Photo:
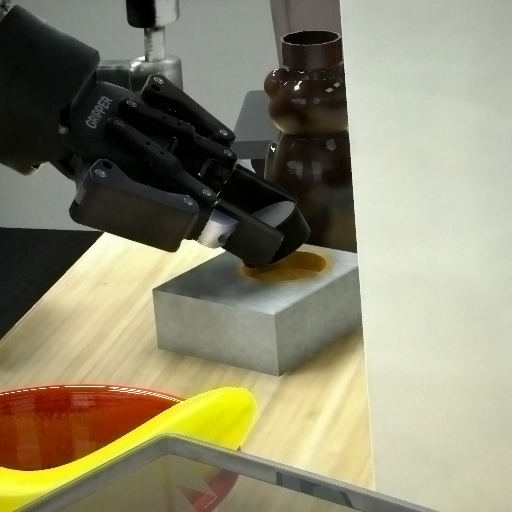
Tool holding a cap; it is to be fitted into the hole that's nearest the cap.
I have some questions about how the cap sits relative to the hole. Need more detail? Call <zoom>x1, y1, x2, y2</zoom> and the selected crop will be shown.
<zoom>220, 170, 410, 360</zoom>
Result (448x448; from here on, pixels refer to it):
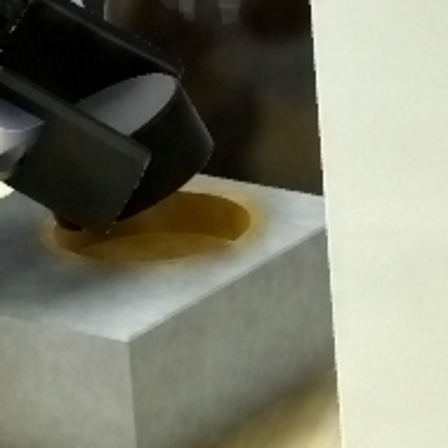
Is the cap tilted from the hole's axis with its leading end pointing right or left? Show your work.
Leading end at [134, 182]
10 mm back along its center line: [114, 144]
If it were straight, that would be at [131, 139]
The difference has a component of 17.5 px left
At about 4.55 px/mm, that's 17.5 / 4.55 = 3.8 mm
Its top leans asin(3.8 / 10) = 22° that way, so its leading end points right
So: Right
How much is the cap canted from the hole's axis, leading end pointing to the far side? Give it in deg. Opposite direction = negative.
1
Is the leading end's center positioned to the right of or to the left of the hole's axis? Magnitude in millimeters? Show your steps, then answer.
Leading end at [134, 182], hole at [151, 225]
Gap along the axis ≈ 10.5 mm
Pushed straight in, it lands at [138, 226]
Its miss has a component of 13.7 px left
Scale that way ≈ 4.52 px/mm
Offset = 13.7 / 4.52 = 3.0 mm
So: Left, 3.0 mm
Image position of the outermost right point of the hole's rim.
[250, 218]
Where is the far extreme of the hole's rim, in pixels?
[149, 191]
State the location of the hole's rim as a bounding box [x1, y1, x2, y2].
[53, 191, 250, 261]
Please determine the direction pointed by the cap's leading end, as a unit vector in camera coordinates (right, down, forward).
[0.45, 0.83, 0.33]
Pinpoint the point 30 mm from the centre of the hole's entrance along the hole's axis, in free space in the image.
[142, 97]
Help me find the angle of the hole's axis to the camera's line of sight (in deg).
70°
